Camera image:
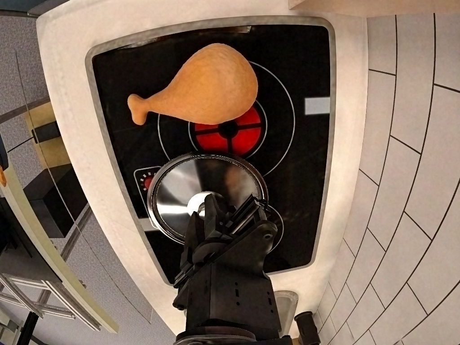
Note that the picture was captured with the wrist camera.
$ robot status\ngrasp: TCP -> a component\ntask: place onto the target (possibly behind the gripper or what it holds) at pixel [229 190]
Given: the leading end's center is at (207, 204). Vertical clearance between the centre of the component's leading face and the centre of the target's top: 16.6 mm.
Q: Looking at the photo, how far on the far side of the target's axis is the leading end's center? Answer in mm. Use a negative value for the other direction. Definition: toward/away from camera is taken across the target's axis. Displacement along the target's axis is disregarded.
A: 1
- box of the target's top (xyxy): [89, 26, 328, 284]
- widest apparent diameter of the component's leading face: 105 px
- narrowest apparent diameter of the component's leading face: 85 px
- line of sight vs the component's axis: 37 degrees
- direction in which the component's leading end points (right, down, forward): [-0.10, -0.48, 0.87]
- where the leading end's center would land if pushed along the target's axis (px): (207, 193)
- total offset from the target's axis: 19 mm
